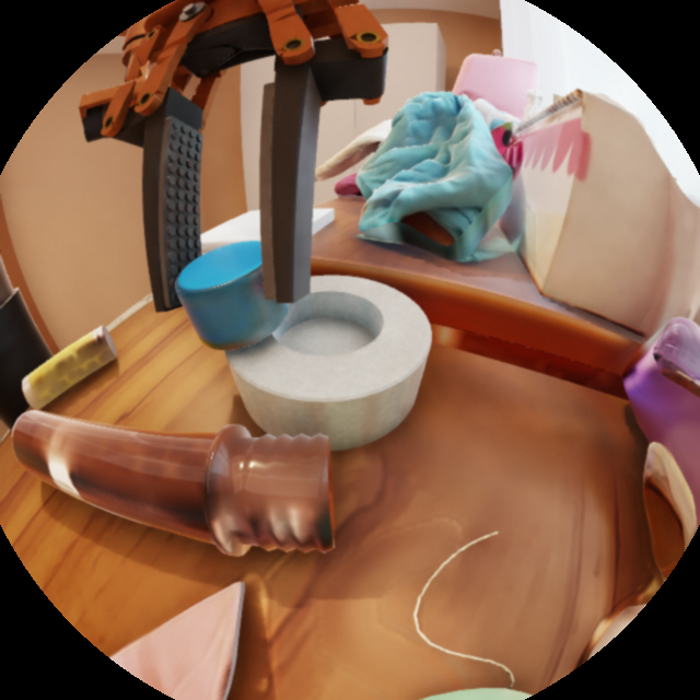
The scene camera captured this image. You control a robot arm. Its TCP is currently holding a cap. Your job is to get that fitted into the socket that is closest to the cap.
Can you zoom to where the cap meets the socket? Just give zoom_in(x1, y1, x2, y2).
zoom_in(130, 110, 550, 530)
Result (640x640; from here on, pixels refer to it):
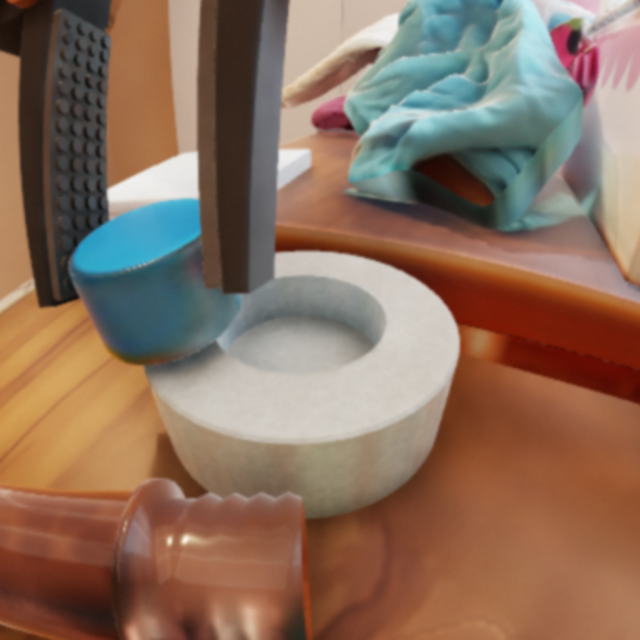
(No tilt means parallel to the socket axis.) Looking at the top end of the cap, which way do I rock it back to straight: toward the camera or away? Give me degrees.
Away from the camera, 4°
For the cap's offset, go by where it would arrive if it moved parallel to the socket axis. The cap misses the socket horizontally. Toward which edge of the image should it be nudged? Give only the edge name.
right
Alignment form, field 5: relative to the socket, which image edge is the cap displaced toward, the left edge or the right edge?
Left edge
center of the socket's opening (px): (299, 315)
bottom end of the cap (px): (170, 314)
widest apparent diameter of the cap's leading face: 146 px
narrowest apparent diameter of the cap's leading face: 81 px
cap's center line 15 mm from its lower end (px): (150, 255)
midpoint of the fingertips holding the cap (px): (152, 280)
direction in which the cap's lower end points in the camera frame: [0.05, 0.70, 0.71]
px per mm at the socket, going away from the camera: 2.6
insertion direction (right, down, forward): [-0.02, 0.76, 0.65]
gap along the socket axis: 2.9 mm
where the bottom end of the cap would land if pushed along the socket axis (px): (173, 325)
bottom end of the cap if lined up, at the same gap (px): (299, 304)
